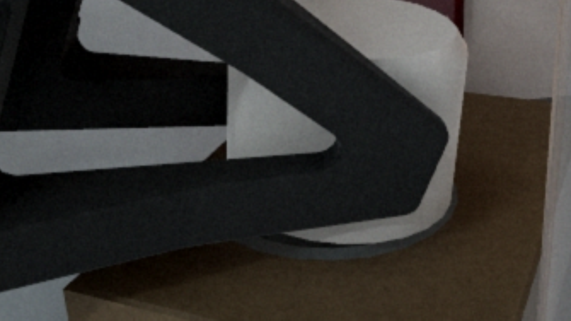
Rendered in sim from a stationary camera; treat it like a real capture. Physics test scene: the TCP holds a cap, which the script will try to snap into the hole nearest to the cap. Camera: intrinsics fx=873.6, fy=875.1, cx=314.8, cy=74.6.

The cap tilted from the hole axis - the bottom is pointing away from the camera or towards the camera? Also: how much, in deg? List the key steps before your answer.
If it were straight, the cap would be seen about 60° from end-on
It's seen about 61° from end-on
Its rear end leans 61 - 60 = 1° away from the camera, so its bottom points towards the camera
=> 1° towards
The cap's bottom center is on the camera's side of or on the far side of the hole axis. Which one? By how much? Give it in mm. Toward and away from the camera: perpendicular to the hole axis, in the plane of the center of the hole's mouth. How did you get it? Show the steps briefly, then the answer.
Bottom at (338, 185), hole at (327, 190)
Gap along the axis ≈ 4.0 mm
Pushed straight in, it lands at (339, 206)
Its miss has a component of 16.3 px towards the camera
Scale that way ≈ 2.94 px/mm
Offset = 16.3 / 2.94 = 5.5 mm
=> 5.5 mm to the camera's side
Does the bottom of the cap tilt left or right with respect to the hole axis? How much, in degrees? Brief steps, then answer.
Bottom at (338, 185)
20 mm back along its center line: (343, 75)
If it were straight, that would be at (334, 76)
The difference has a component of 8.9 px right
At about 6.22 px/mm, that's 8.9 / 6.22 = 1.4 mm
Its rear end leans asin(1.4 / 20) = 4° that way, so its bottom points left
=> 4° left
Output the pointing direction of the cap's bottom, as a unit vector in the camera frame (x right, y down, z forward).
[-0.03, 0.93, 0.37]
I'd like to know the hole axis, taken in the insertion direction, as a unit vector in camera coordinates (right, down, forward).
[0.04, 0.92, 0.38]
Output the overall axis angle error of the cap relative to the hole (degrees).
4
